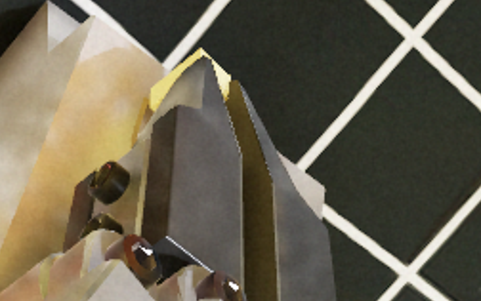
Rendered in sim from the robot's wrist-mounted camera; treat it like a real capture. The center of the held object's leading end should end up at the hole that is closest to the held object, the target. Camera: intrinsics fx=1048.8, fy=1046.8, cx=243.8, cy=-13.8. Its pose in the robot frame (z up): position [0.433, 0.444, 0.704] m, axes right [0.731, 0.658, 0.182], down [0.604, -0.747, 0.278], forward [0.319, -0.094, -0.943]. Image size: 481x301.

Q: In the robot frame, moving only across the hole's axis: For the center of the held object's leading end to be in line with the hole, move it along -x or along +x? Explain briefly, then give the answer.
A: Move down in the image ≈ 3.4 mm, along [0.89, -0.22, 0.39]
Move farther from the camera ≈ 0.6 mm, along [0.45, 0.43, -0.78]
x: 3.4 × 0.89 + 0.6 × 0.45 = 3.3 mm
=> +x
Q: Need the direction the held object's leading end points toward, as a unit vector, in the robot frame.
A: [-0.10, -0.98, -0.20]
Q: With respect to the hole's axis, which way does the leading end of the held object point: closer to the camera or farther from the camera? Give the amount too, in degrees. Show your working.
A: Leading end at [165, 114]
10 mm back along its center line: [209, 79]
If it were straight, that would be at [203, 86]
The difference has a component of 11.4 px farther from the camera
At about 3.65 px/mm, that's 11.4 / 3.65 = 3.1 mm
Its rear end leans asin(3.1 / 10) = 18° that way, so its leading end points closer to the camera
=> 18° closer
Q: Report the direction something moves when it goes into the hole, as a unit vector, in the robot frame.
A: [0.00, -0.87, -0.48]
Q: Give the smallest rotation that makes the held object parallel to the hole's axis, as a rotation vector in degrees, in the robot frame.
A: [17, -3, 5]
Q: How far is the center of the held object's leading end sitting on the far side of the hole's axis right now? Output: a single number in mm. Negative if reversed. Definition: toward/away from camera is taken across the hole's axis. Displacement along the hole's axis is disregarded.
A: -0.6
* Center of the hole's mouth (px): [163, 140]
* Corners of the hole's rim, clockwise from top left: [147, 103], [190, 134], [179, 177], [134, 145]
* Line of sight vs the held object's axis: 68°
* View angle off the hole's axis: 49°
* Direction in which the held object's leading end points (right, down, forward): [-0.75, 0.61, 0.24]
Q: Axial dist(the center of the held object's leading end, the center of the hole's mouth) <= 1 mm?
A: No
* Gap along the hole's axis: 4.4 mm
